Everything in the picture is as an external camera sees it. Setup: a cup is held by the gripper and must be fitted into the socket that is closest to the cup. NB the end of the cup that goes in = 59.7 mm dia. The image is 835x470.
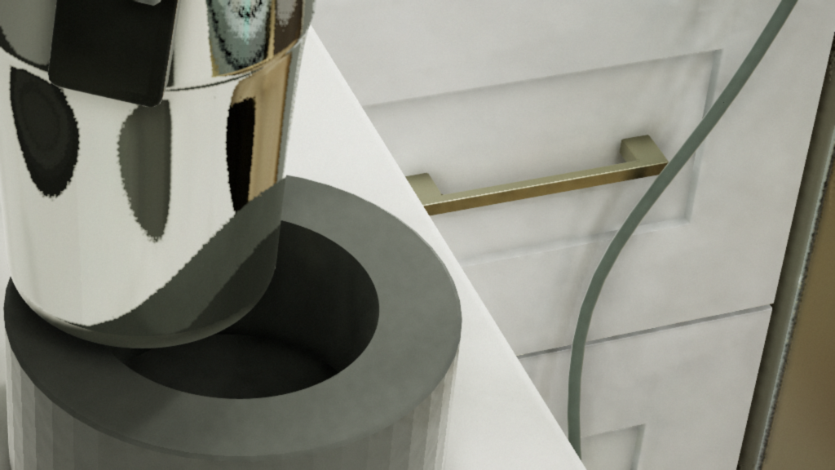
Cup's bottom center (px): (142, 275)
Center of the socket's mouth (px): (235, 302)
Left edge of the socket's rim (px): (89, 298)
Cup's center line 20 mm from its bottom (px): (142, 198)
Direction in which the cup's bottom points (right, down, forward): [-0.07, 0.80, 0.59]
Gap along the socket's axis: 3 mm
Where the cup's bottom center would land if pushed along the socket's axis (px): (142, 285)

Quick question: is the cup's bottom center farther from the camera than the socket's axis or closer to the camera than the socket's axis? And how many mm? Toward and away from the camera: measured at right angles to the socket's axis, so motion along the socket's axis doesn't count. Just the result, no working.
5 mm farther

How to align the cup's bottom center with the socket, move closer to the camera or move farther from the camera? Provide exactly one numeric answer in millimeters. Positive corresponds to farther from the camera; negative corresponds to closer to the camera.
-5

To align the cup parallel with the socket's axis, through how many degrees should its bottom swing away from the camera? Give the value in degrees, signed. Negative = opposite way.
1

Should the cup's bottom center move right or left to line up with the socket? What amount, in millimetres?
20 mm right

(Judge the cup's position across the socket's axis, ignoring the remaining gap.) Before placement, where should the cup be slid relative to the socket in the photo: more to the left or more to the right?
It should be slid more to the right.
